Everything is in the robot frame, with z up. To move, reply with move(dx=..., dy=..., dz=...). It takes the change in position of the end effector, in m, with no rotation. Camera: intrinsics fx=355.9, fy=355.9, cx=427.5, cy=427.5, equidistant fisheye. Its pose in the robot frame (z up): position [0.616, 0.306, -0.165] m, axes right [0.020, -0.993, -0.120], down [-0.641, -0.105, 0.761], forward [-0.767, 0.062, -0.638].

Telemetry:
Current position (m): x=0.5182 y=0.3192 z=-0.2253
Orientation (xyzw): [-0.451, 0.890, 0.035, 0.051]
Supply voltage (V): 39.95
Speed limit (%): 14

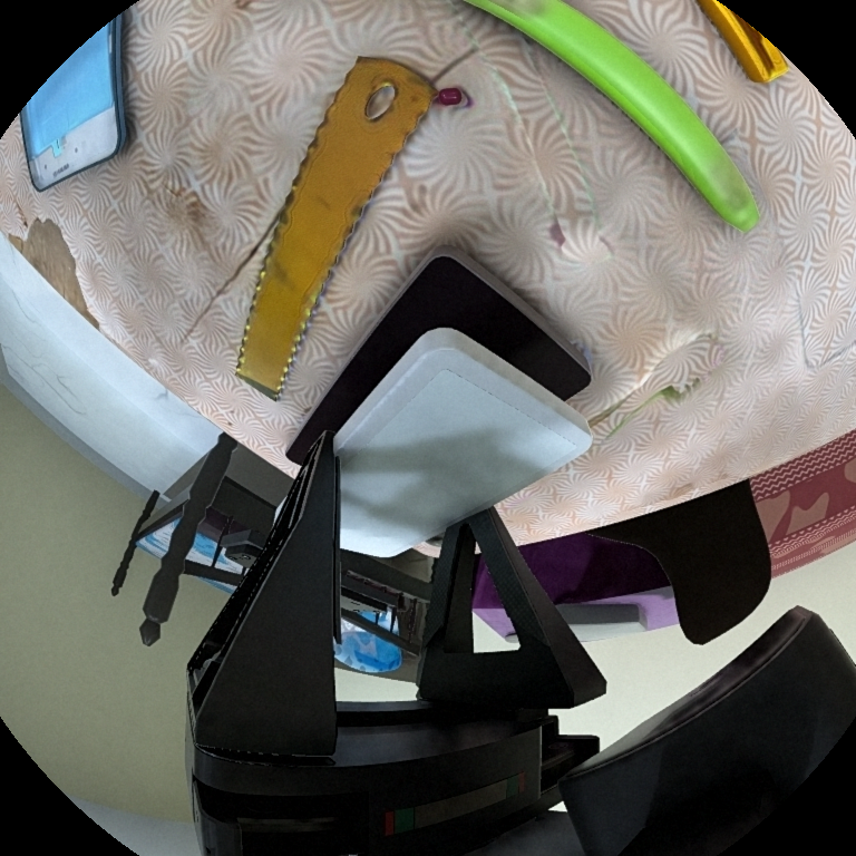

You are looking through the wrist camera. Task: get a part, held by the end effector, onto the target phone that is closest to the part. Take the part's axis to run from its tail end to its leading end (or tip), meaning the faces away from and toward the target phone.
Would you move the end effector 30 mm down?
move(dx=0.0000, dy=0.0000, dz=-0.0300)
